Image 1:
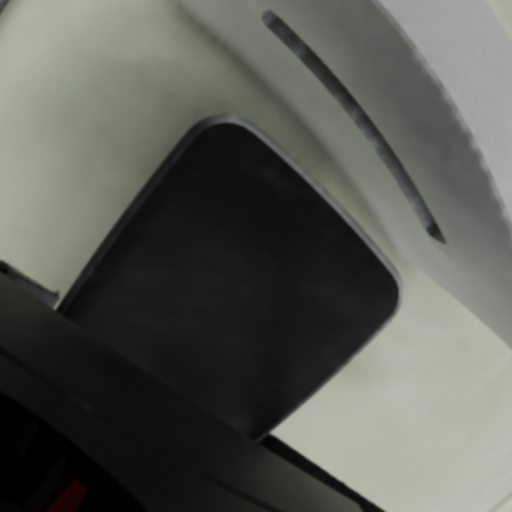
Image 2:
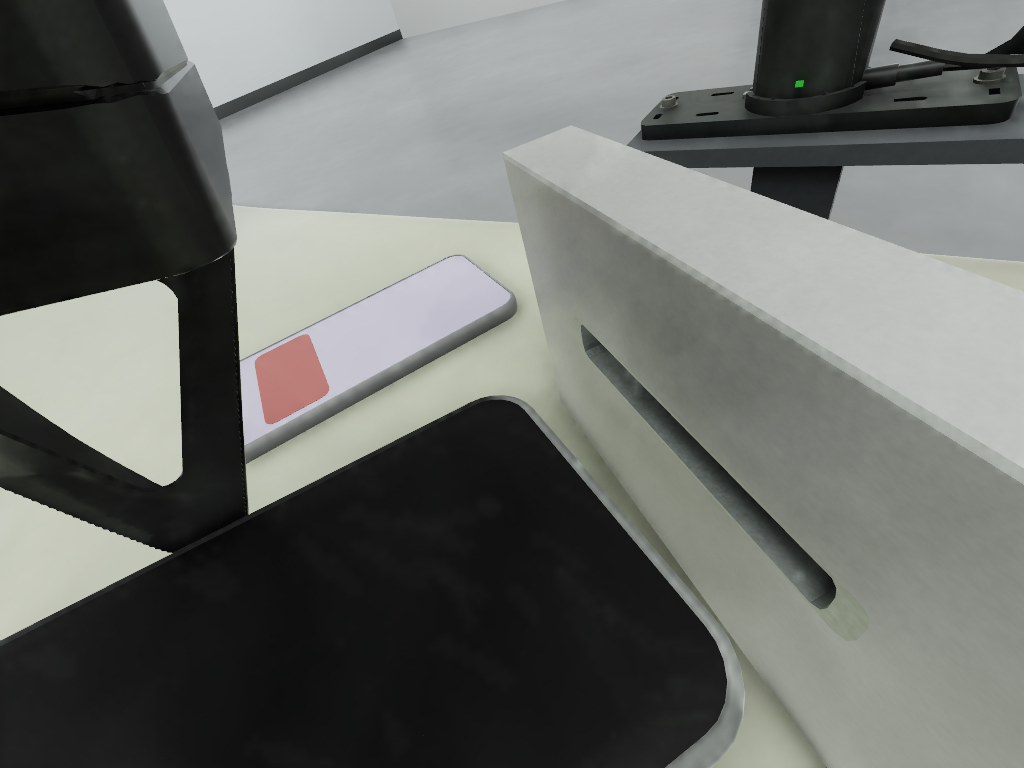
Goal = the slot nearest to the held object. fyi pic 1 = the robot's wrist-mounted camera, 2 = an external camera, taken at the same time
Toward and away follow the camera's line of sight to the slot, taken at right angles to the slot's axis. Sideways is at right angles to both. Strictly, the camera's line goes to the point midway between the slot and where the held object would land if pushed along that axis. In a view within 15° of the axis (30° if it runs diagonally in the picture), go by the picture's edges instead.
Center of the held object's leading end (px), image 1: (332, 198)
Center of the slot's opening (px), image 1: (368, 129)
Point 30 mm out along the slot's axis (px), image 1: (284, 201)
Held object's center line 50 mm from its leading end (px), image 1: (207, 334)
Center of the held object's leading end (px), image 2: (606, 500)
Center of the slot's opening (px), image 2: (670, 431)
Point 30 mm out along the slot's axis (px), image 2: (542, 495)
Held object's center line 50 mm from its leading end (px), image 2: (361, 652)
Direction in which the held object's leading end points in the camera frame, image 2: [0.87, -0.44, 0.24]
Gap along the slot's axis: 20 mm
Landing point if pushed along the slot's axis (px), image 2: (693, 455)
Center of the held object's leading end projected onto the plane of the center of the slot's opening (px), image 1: (385, 152)

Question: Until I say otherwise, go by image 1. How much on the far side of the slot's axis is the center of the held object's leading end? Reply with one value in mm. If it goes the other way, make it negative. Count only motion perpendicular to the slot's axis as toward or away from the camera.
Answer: 2

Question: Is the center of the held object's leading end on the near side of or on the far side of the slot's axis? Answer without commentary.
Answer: Far side

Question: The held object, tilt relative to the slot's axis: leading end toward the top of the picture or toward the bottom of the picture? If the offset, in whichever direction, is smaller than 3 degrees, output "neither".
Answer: Up

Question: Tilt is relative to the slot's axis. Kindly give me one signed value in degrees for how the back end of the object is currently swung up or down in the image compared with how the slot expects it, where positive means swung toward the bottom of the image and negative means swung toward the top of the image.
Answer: +7°

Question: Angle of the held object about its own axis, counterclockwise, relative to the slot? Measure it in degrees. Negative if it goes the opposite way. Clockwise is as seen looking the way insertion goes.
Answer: 0

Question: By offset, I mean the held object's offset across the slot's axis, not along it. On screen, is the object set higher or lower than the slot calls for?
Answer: lower

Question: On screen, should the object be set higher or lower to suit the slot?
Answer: higher
